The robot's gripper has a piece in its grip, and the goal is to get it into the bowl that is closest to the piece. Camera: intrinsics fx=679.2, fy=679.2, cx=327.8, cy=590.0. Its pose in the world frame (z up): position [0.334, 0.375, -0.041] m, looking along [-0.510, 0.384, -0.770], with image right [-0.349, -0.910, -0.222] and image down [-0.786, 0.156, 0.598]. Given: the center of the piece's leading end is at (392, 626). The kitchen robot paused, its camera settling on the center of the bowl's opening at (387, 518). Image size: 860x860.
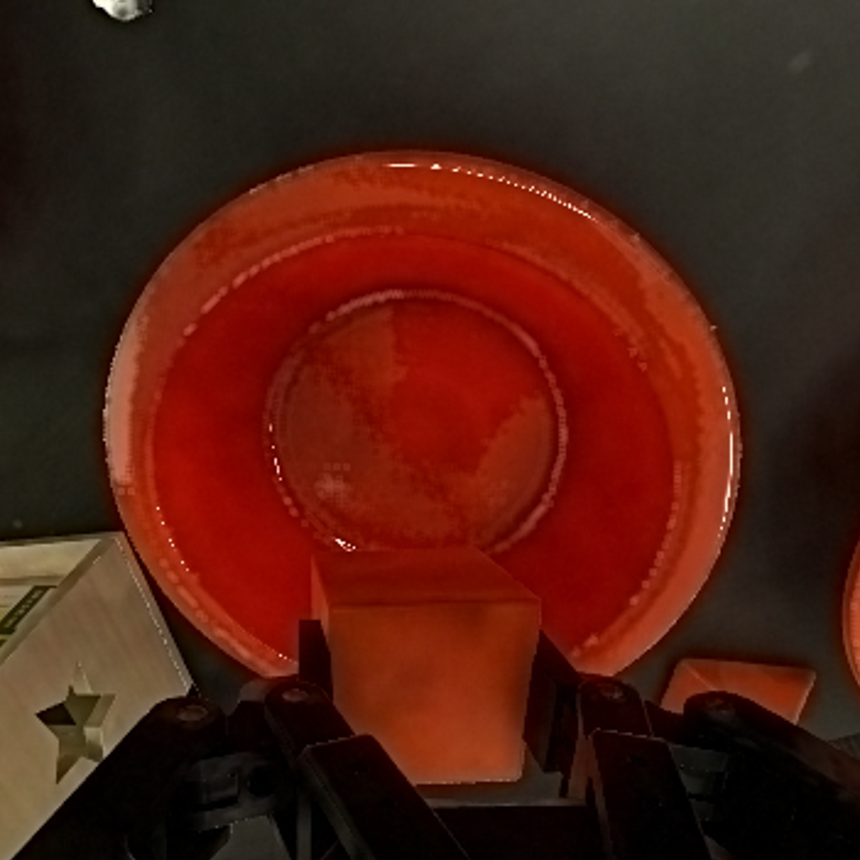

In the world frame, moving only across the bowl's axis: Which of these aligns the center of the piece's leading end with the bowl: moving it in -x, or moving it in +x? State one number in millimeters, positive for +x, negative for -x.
24.8

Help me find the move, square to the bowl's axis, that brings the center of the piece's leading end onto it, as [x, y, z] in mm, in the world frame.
[24.8, -3.1, 0.0]

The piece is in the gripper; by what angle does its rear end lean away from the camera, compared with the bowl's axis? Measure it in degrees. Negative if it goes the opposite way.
-19

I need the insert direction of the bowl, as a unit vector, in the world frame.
[0.00, 0.00, -1.00]

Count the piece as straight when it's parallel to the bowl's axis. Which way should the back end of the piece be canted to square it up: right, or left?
It should be canted left.

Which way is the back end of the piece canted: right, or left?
It's canted right.

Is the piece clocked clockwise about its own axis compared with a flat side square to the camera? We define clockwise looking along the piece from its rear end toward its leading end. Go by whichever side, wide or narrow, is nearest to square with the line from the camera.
Yes

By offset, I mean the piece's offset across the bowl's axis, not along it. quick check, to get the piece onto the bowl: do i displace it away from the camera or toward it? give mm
toward the camera, 23.1 mm

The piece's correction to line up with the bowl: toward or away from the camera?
Toward

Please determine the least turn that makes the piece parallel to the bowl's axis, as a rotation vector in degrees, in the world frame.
[-20, -10, 0]

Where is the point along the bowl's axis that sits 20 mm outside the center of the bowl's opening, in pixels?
(375, 557)

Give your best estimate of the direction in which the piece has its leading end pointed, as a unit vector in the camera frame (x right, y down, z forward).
[-0.05, -0.37, 0.93]

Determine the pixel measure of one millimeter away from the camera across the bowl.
2.9

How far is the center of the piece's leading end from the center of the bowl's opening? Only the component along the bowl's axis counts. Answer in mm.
18.9 mm

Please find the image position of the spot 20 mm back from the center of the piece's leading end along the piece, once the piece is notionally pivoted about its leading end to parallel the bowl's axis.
(381, 674)

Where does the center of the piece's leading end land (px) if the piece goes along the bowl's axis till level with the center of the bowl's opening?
(402, 587)
